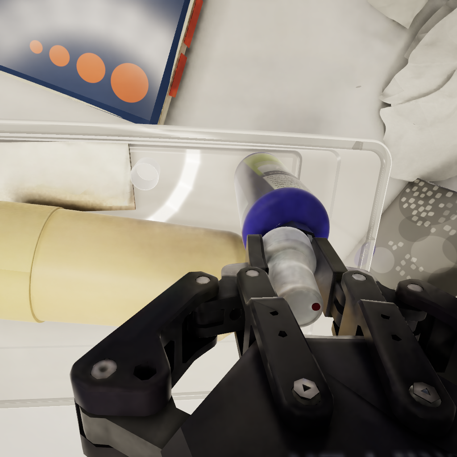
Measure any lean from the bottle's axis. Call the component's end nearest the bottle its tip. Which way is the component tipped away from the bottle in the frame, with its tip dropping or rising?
rising
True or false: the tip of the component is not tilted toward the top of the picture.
False
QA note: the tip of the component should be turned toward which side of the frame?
Left
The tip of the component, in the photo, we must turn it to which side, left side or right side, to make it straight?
left
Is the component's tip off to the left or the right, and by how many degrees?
The right, 6°
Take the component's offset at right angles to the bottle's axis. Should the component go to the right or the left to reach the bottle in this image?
The right
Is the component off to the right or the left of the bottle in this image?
The left
